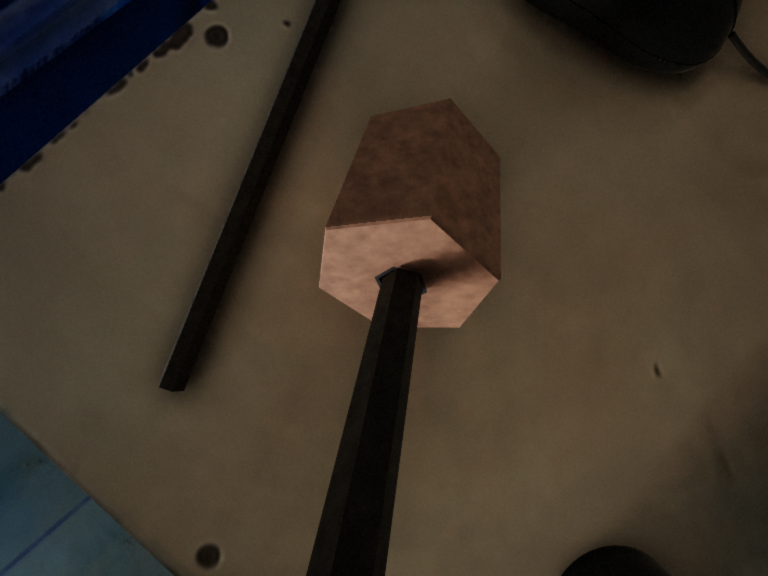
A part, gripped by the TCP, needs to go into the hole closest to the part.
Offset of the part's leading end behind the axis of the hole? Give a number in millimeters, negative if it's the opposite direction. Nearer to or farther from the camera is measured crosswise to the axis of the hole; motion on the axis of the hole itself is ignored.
-2.9
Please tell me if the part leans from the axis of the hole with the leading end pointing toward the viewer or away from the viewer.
Away
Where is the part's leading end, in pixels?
(402, 284)
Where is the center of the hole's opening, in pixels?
(401, 284)
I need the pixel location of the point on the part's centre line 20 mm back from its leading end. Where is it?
(389, 349)
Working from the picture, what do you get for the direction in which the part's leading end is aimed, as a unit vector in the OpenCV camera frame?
[0.17, -0.68, 0.72]
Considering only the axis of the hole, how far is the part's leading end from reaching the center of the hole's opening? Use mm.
1.9 mm
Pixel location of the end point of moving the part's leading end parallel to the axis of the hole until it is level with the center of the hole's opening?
(403, 278)
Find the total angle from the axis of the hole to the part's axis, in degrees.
10
